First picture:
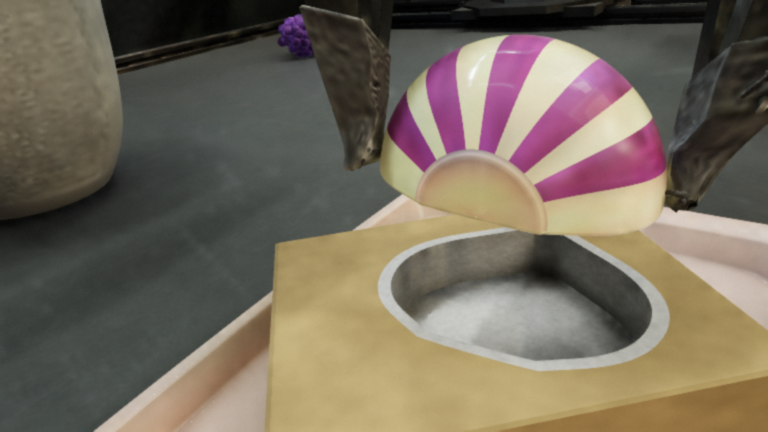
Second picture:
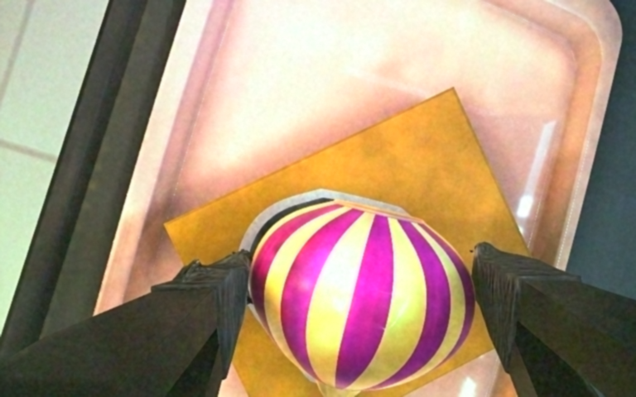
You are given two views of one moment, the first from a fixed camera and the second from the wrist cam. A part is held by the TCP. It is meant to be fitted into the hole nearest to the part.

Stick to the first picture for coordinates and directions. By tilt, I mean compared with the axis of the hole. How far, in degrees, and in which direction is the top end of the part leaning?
7° to the right
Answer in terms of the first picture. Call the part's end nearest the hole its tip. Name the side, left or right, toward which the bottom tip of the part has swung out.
left
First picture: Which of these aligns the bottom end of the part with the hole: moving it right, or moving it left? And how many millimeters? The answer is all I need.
0 mm
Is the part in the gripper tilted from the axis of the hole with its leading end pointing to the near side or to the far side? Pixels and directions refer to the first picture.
near side
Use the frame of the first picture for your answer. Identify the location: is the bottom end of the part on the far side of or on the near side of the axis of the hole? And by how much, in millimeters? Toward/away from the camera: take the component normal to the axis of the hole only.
0 mm
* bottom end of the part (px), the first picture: (511, 185)
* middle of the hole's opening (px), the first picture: (512, 285)
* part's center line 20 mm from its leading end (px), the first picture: (524, 89)
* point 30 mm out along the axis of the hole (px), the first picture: (513, 164)
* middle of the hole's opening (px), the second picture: (343, 278)
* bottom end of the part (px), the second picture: (359, 290)
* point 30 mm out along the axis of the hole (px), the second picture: (361, 294)
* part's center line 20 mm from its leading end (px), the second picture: (364, 308)
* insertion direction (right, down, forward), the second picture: [-0.10, -0.01, 0.99]
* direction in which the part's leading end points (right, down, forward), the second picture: [0.01, -0.05, 1.00]
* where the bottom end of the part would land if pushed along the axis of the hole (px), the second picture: (344, 277)
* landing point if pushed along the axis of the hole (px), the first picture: (511, 286)
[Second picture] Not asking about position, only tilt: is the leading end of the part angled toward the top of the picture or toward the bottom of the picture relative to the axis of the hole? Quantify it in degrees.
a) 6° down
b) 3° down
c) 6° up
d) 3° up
d
